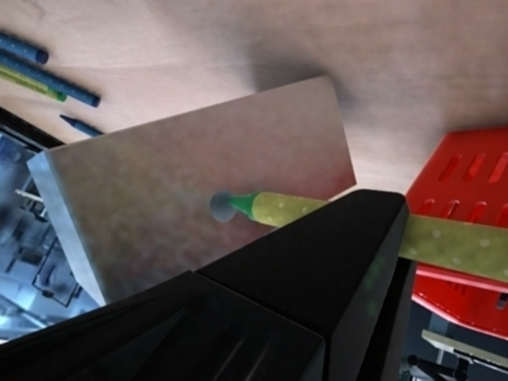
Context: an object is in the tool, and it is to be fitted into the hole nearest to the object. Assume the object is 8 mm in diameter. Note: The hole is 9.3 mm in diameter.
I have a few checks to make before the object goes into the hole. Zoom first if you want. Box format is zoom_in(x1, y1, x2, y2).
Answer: zoom_in(190, 130, 320, 260)
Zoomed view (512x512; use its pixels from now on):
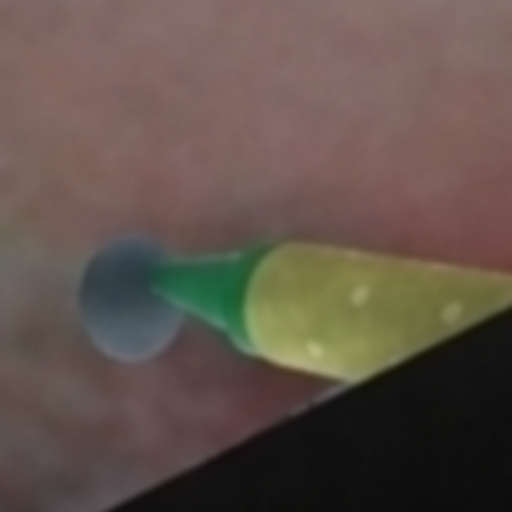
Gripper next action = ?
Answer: Swing the object's tail end 5° up in the image and 7° towards the camera, pivoting on its leading end. Shift the object 2 mm down in the image. Then slide it straight in.
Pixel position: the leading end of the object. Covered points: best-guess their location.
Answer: (157, 276)
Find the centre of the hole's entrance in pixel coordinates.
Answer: (134, 298)
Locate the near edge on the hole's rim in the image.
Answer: (78, 294)
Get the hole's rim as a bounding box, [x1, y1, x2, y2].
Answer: [78, 235, 187, 360]
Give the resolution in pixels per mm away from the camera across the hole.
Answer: 11.7
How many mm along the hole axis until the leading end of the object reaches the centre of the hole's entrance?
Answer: 3 mm
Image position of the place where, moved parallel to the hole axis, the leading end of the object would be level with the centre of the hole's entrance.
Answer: (136, 275)
